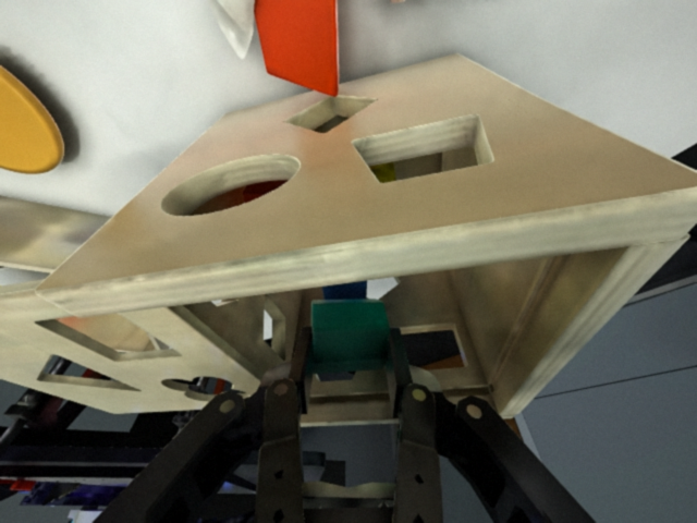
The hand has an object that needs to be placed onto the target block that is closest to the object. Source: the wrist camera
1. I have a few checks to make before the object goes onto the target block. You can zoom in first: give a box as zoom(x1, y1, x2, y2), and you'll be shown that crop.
zoom(280, 260, 410, 390)
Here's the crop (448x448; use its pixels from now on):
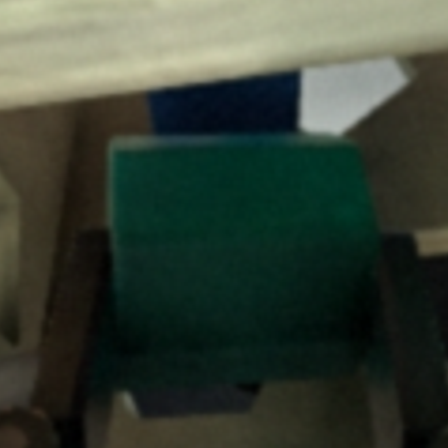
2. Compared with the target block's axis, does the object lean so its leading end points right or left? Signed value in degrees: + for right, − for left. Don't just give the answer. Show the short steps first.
Leading end at (219, 158)
30 mm back along its center line: (237, 318)
If it were straight, that would be at (215, 318)
The difference has a component of 22.2 px right
At about 6.29 px/mm, that's 22.2 / 6.29 = 3.5 mm
Its rear end leans asin(3.5 / 30) = 7° that way, so its leading end points left
So: -7
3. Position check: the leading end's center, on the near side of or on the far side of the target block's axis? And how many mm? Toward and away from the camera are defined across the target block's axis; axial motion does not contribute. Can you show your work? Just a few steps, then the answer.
Leading end at (219, 158), target block at (224, 109)
Gap along the axis ≈ 11.2 mm
Pushed straight on, it lands at (220, 109)
Its miss has a component of 0.5 px to the far side
Scale that way ≈ 3.18 px/mm
Offset = 0.5 / 3.18 = 0.2 mm
So: 0.2 mm to the far side
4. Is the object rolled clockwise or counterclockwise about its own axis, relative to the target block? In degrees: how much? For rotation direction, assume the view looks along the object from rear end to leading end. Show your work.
Across its leading end, its midline runs from (108, 161) to (326, 156)
Matched to the target block, that would run from (109, 170) to (328, 147)
So it's rolled about 8° clockwise
So: 8 degrees clockwise
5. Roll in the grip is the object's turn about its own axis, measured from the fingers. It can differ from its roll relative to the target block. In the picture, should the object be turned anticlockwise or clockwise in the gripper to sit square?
anticlockwise
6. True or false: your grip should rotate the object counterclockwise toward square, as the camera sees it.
True
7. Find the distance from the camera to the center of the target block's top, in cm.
16.9 cm
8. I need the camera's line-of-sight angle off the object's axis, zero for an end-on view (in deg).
57
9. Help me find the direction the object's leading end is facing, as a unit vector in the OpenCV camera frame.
[-0.11, -0.73, 0.68]
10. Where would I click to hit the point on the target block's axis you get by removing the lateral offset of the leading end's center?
(223, 158)
